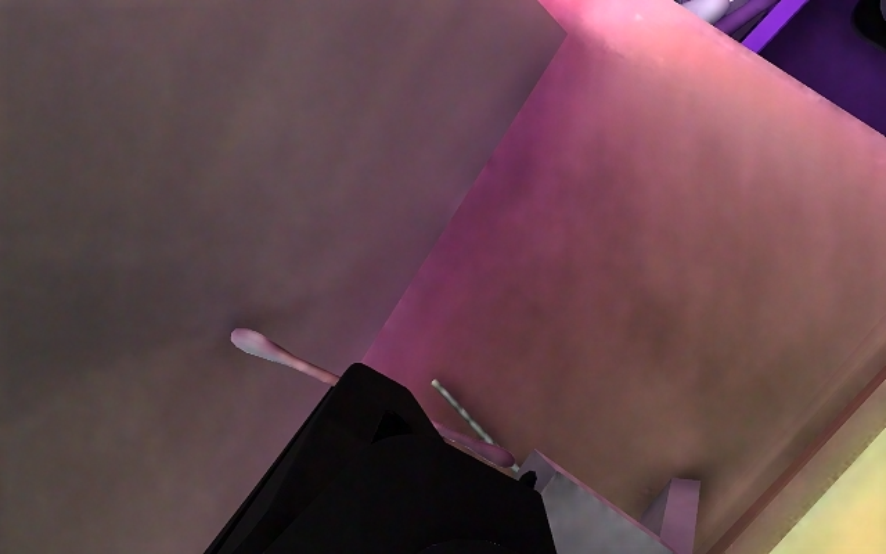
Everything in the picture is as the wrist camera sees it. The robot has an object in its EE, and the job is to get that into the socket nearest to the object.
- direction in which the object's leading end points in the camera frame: [0.76, 0.44, 0.48]
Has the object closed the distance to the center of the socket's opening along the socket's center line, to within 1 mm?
yes
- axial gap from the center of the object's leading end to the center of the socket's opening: 0 mm
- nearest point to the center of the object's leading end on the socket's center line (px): (523, 484)
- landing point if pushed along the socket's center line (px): (514, 464)
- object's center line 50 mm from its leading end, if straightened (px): (337, 340)
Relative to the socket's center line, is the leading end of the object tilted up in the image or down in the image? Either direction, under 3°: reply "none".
up
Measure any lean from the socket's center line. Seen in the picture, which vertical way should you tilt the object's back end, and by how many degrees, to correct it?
Up, 8°
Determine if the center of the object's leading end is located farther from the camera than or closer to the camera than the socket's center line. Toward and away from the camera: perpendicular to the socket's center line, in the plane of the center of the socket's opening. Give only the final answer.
farther
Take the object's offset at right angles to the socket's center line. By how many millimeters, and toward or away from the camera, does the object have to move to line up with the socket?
9 mm toward the camera.
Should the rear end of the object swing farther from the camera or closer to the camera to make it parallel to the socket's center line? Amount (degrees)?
farther, 11°
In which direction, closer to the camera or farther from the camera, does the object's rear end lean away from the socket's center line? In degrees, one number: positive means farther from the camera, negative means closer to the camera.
-11
